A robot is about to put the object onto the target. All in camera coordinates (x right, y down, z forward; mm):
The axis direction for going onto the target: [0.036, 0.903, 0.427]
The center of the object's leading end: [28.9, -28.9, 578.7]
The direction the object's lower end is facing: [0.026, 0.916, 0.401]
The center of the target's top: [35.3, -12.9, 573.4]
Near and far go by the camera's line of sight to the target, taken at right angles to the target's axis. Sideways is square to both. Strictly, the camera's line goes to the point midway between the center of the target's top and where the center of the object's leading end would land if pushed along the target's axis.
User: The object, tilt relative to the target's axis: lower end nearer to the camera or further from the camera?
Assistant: Nearer

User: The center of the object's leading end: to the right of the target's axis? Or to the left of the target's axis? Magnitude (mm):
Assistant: Left, 6.5 mm

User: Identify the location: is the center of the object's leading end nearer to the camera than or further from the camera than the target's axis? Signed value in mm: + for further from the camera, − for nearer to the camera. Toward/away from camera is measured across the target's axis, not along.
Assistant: 11.4

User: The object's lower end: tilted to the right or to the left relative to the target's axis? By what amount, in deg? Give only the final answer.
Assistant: Left, 1°
